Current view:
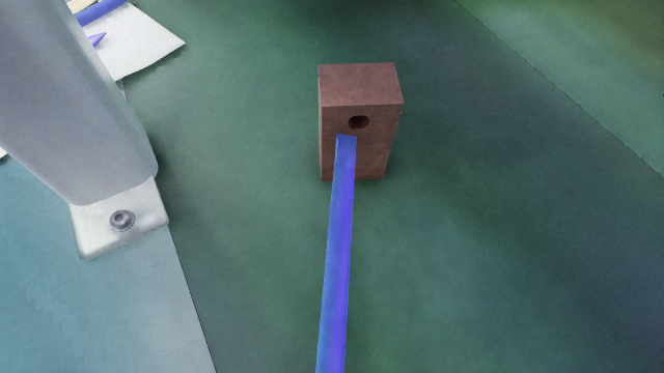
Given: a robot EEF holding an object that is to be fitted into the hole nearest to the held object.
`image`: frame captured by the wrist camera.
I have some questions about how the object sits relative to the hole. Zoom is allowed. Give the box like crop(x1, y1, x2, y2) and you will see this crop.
crop(280, 90, 390, 200)
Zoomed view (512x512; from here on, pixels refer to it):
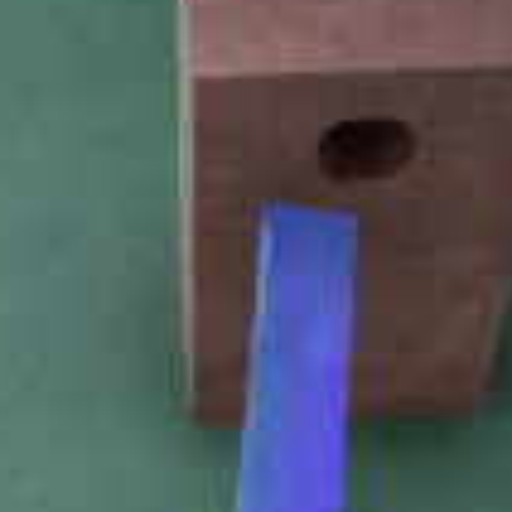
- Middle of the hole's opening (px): (365, 150)
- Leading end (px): (309, 211)
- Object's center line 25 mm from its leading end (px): (293, 445)
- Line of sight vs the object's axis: 50°
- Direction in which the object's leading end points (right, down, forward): [0.08, -0.85, 0.52]
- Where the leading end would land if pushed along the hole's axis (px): (302, 152)
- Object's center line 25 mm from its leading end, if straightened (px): (338, 447)
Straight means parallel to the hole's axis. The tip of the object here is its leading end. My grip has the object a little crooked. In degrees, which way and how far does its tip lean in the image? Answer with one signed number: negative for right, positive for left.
-8°
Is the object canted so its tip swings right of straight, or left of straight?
Right
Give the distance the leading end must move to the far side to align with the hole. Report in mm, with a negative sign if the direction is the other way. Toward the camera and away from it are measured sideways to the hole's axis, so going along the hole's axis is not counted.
1.0
